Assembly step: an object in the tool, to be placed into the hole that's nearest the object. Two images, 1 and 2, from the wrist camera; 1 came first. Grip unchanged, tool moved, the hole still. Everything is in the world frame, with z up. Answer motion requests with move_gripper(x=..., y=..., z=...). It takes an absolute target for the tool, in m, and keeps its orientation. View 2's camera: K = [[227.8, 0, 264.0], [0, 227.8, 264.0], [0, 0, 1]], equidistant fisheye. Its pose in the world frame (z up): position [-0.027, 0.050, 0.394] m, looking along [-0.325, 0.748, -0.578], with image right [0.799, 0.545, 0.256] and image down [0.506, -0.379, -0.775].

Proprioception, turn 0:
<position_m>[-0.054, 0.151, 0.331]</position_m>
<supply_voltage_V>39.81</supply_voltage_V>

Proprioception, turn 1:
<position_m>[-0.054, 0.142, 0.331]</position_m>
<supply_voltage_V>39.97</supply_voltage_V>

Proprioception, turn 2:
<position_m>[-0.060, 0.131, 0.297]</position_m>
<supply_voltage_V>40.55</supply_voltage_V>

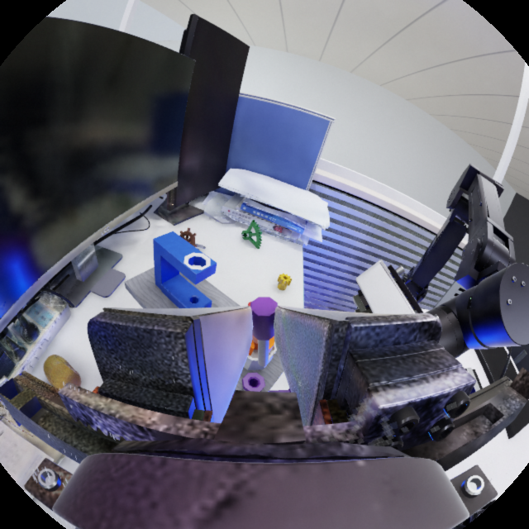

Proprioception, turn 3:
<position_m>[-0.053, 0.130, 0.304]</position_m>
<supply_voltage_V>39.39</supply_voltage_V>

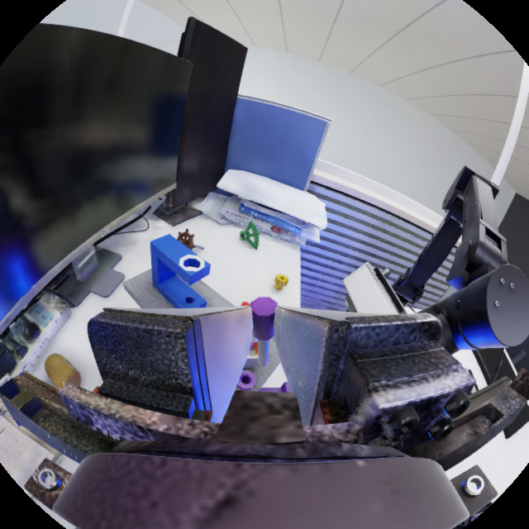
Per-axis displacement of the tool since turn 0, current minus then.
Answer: [0.001, -0.021, -0.027]
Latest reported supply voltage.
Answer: 39.39 V
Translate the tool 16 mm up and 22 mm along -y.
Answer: move_gripper(x=-0.053, y=0.108, z=0.320)
